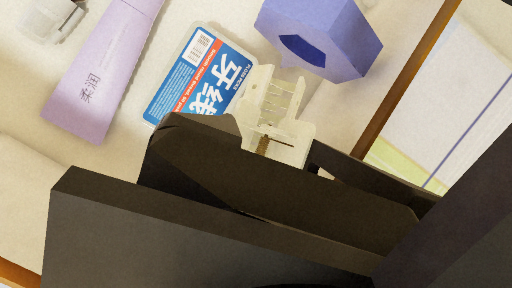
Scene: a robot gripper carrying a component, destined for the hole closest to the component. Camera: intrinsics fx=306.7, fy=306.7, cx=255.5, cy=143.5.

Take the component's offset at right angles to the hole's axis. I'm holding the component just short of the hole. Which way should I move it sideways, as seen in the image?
Right.
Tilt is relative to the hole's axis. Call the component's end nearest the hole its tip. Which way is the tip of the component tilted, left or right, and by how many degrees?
Left, 13 degrees
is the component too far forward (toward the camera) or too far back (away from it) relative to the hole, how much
too far forward, 6.8 mm
